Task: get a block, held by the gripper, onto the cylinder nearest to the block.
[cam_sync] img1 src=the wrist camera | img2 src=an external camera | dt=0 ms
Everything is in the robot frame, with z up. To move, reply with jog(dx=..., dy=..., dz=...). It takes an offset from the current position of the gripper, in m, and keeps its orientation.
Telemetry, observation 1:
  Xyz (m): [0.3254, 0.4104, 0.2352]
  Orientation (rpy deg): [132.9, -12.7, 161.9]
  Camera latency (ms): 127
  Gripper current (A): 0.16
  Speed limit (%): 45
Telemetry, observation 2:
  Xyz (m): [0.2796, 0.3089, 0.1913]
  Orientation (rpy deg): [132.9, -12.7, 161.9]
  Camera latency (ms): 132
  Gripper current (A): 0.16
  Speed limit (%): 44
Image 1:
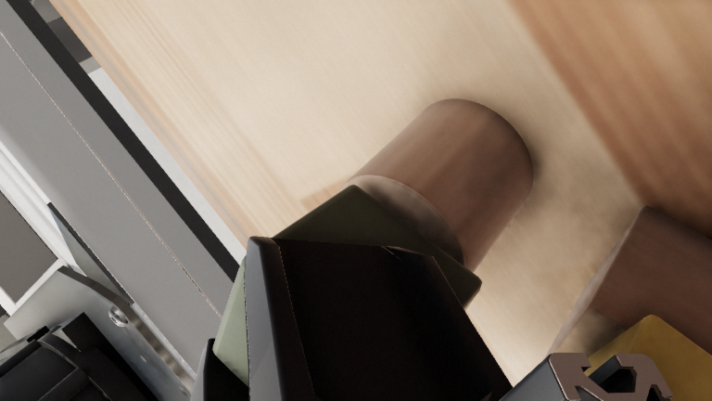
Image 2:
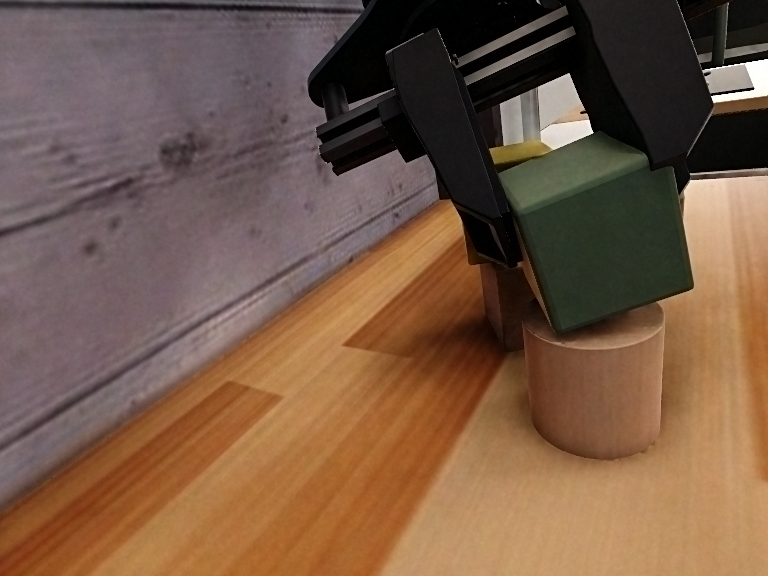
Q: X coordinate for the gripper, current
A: 0.2796
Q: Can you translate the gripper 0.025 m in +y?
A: jog(dx=0.0000, dy=0.0250, dz=0.0000)
